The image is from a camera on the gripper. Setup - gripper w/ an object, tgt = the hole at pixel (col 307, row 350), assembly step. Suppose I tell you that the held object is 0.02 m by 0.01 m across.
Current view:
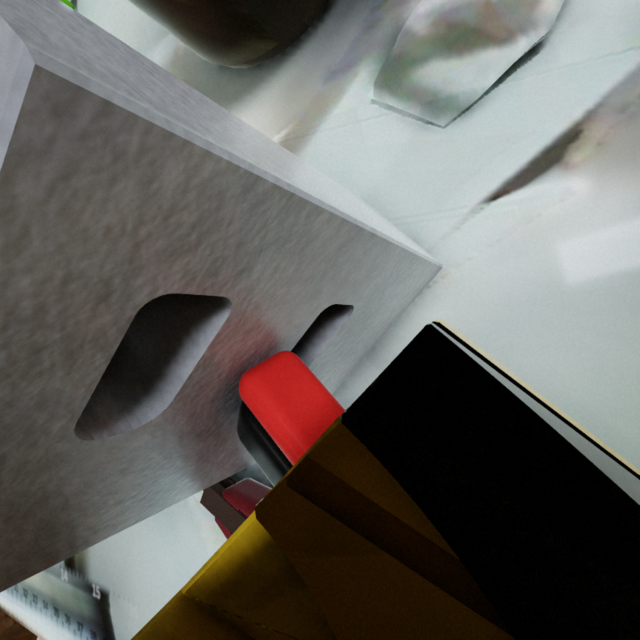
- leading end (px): (256, 387)
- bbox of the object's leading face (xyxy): [232, 344, 286, 420]
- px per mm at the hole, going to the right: 5.8
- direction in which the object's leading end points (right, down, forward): [-0.65, -0.68, 0.35]
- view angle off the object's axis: 70.9 degrees
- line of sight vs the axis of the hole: 70.1 degrees
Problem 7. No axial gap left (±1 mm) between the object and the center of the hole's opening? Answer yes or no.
yes
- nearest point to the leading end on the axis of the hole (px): (309, 352)
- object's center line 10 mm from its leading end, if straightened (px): (294, 437)
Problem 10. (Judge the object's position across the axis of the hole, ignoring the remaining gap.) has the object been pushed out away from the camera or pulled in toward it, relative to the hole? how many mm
pulled in toward the camera, 3.9 mm
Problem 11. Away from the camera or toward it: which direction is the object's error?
Toward the camera.
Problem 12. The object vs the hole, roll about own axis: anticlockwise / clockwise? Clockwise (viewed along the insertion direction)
anticlockwise
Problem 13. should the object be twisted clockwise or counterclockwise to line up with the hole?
clockwise
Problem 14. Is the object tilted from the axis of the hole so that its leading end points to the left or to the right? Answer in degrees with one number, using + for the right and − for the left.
-0.5
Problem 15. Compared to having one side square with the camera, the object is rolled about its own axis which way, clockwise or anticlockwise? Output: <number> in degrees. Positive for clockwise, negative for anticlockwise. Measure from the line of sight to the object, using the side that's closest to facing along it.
21.7
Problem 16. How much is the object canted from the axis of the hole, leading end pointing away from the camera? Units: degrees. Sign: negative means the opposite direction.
-1.5
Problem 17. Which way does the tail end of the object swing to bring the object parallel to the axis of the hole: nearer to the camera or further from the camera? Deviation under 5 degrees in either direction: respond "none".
none
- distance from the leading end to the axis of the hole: 11.0 mm
